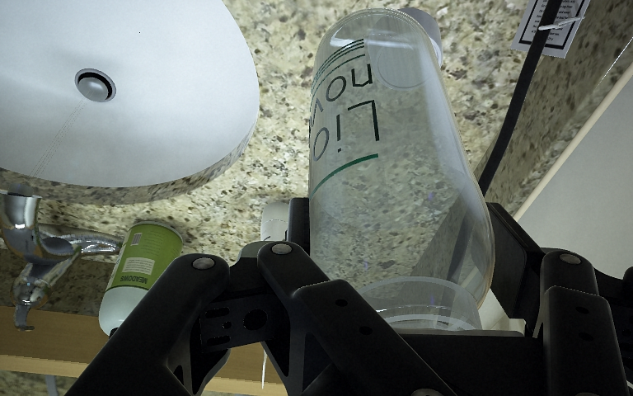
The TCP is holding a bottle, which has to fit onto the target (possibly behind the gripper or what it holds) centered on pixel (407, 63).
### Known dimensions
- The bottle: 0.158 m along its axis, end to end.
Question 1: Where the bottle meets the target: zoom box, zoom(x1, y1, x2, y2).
zoom(260, 0, 550, 290)
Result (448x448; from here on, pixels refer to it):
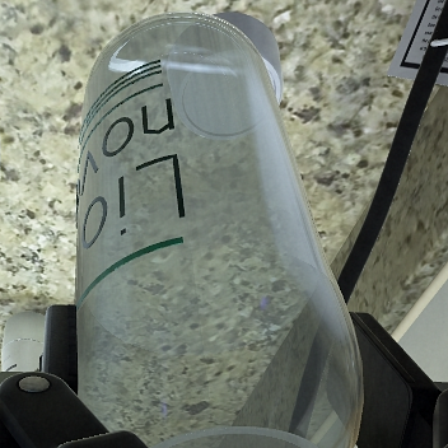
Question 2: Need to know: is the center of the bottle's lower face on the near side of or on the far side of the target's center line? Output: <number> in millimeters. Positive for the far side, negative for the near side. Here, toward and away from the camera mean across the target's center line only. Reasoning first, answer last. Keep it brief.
Leading end at x=174, y=94, target at x=229, y=97
Gap along the axis ≈ 3.7 mm
Pushed straight on, it lands at x=174, y=87
Its miss has a component of 20.6 px to the near side
Scale that way ≈ 2.82 px/mm
Offset = 20.6 / 2.82 = 7.3 mm
Answer: -7.3
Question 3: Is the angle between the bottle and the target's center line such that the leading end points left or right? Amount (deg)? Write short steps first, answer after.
Leading end at x=174, y=94
50 mm back along its center line: x=188, y=200
If it were straight, that would be at x=186, y=196
The difference has a component of 2.0 px right
At about 3.87 px/mm, that's 2.0 / 3.87 = 0.5 mm
Its rear end leans asin(0.5 / 50) = 1° that way, so its leading end points left
Answer: left, 1 deg
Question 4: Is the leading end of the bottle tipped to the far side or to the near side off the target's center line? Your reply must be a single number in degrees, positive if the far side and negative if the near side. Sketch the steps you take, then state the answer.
Leading end at x=174, y=94
50 mm back along its center line: x=188, y=200
If it were straight, that would be at x=186, y=196
The difference has a component of 3.7 px to the far side
At about 2.99 px/mm, that's 3.7 / 2.99 = 1.2 mm
Its rear end leans asin(1.2 / 50) = 1° that way, so its leading end points to the near side
Answer: -1
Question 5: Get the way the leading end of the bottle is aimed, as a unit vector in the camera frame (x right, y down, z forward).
[0.00, -0.74, 0.67]
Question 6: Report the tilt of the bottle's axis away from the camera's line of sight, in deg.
33 deg
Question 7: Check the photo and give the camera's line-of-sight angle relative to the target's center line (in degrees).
32 deg
